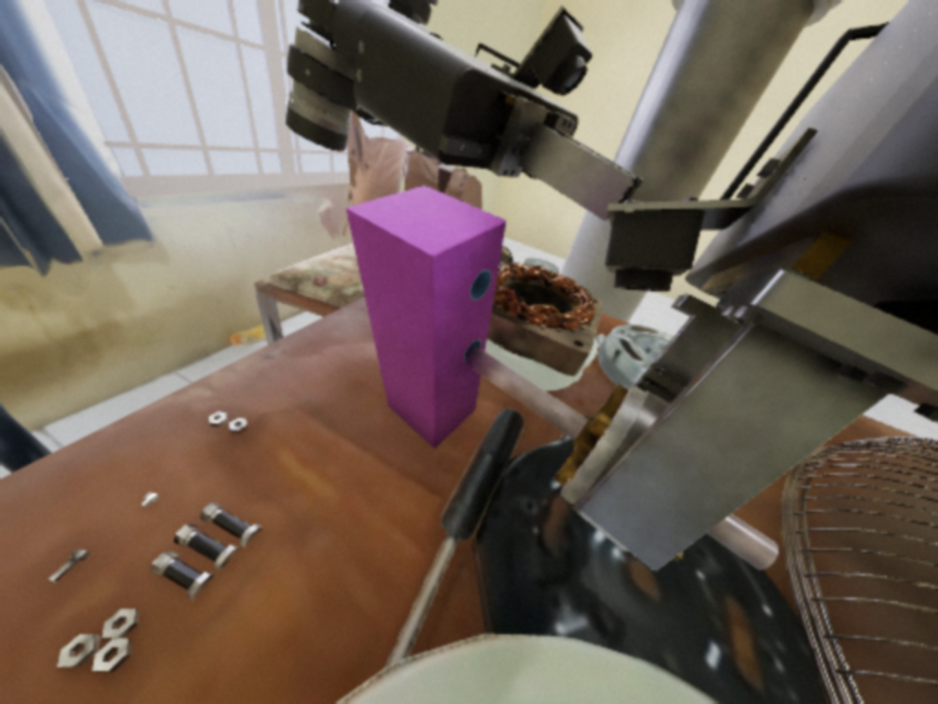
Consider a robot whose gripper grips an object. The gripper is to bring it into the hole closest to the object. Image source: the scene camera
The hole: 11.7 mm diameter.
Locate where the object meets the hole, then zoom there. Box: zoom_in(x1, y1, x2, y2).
zoom_in(360, 240, 550, 430)
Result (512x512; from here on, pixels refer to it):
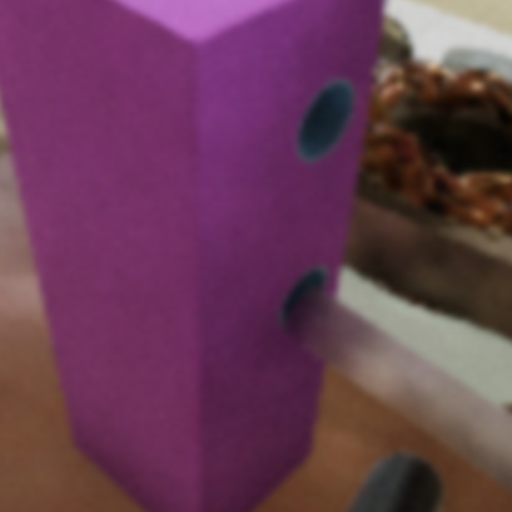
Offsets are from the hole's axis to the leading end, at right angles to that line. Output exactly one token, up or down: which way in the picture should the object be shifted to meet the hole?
up
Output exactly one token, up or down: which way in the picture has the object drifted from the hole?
down
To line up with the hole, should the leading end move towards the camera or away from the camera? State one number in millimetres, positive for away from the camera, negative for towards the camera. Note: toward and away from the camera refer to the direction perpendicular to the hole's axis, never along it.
-2.0
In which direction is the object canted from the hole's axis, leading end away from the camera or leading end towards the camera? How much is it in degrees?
0.0°
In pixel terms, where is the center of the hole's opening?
(304, 297)
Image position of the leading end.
(302, 311)
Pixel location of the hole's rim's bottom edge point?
(284, 325)
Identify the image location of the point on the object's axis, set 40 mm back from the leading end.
(499, 443)
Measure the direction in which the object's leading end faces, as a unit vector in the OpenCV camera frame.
[-0.76, -0.51, 0.41]
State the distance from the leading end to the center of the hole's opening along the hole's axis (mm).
0.4 mm
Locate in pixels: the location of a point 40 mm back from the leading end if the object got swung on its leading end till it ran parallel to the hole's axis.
(497, 444)
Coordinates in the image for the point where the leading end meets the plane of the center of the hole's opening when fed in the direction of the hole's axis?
(301, 310)
